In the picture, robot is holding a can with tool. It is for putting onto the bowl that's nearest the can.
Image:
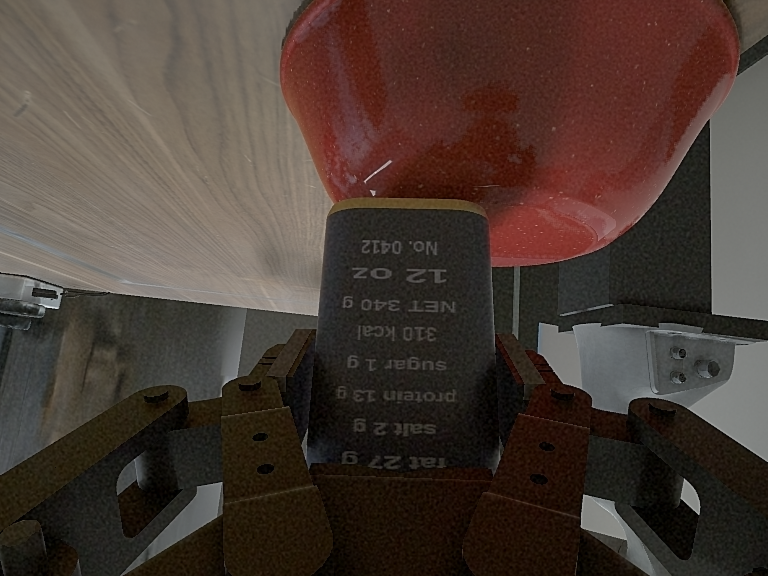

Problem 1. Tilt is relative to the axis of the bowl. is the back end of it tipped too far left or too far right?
right
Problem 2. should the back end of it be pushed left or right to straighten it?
left
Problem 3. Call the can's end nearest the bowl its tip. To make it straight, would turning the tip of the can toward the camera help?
Yes
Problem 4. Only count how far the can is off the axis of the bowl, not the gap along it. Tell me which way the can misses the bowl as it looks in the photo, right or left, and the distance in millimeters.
Left, 26.2 millimeters
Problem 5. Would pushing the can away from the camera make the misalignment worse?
No
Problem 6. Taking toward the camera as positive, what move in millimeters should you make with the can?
-12.6 mm
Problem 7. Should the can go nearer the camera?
No
